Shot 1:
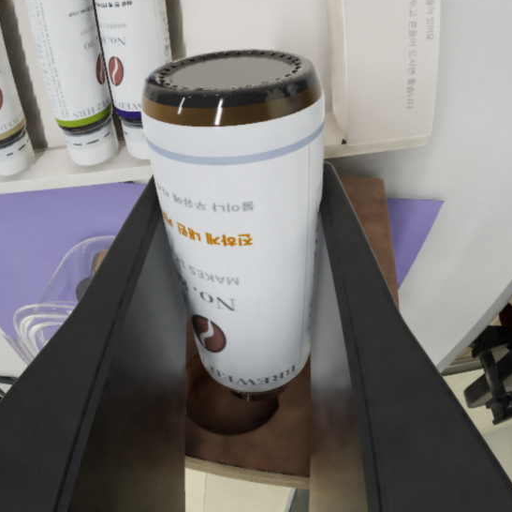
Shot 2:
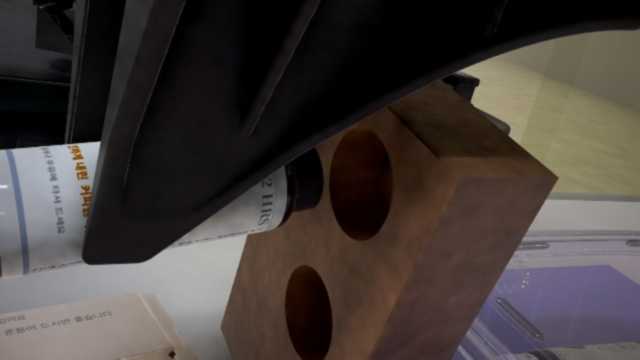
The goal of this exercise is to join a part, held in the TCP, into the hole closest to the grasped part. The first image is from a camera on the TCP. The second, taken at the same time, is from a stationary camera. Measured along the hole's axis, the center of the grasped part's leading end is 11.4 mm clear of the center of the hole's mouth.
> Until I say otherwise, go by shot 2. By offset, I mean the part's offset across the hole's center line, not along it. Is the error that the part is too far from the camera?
Yes

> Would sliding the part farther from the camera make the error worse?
Yes

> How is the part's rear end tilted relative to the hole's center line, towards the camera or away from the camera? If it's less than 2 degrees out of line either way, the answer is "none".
none

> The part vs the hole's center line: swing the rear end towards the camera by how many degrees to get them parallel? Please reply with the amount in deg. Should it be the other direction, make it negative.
-1
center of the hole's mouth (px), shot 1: [230, 386]
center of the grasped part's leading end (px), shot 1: [257, 369]
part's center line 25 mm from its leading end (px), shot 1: [251, 305]
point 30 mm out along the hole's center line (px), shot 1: [224, 334]
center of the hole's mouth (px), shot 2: [358, 184]
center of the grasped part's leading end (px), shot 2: [304, 173]
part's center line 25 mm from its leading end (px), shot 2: [206, 186]
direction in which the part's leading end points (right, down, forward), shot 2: [0.85, -0.12, 0.51]
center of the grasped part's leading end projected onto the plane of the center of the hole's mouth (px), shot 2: [344, 174]
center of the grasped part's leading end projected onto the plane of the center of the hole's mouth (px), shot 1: [256, 385]

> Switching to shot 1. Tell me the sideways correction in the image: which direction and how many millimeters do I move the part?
Left, 6.8 mm

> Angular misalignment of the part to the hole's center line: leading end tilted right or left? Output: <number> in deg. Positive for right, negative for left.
3

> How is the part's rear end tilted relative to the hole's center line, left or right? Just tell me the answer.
left
